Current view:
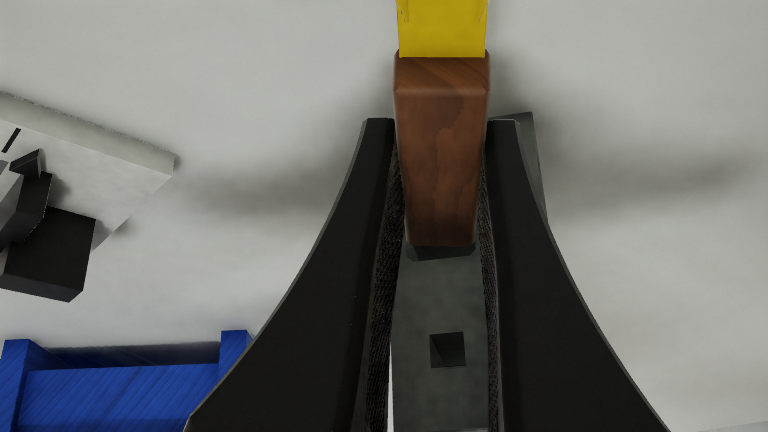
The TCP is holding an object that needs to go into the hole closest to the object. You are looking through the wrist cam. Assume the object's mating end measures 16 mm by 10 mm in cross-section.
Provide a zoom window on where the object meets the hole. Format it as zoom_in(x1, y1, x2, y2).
zoom_in(270, 80, 550, 360)
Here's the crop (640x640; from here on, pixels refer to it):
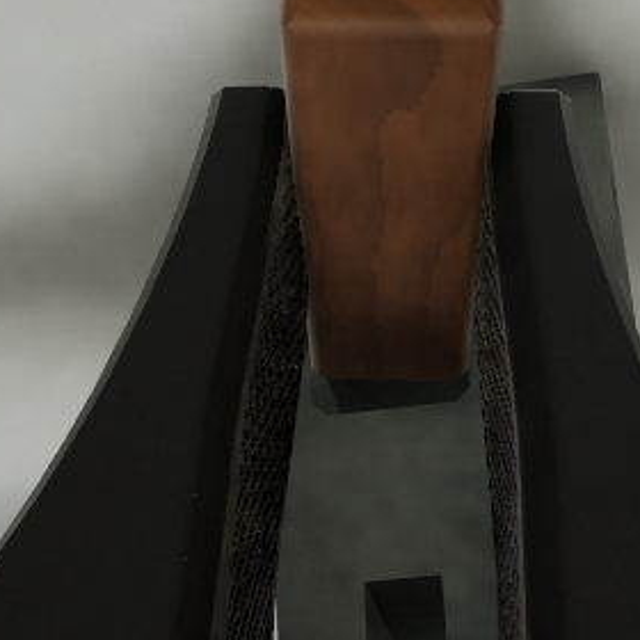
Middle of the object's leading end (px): [389, 342]
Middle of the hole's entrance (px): [388, 360]
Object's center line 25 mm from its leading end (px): [390, 224]
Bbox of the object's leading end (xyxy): [312, 297, 467, 387]
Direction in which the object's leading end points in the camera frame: [0.07, 0.44, 0.89]
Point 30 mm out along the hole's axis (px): [341, 225]
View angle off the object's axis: 25°
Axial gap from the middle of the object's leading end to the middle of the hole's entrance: 11 mm
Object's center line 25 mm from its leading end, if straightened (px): [349, 221]
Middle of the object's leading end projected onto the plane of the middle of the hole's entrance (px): [403, 384]
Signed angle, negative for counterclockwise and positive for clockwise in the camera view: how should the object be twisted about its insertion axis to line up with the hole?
-5°
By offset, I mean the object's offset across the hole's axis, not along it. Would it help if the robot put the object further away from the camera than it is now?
Yes
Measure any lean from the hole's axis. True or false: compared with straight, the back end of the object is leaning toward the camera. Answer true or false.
true
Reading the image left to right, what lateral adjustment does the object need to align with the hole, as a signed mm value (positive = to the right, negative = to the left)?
-1 mm
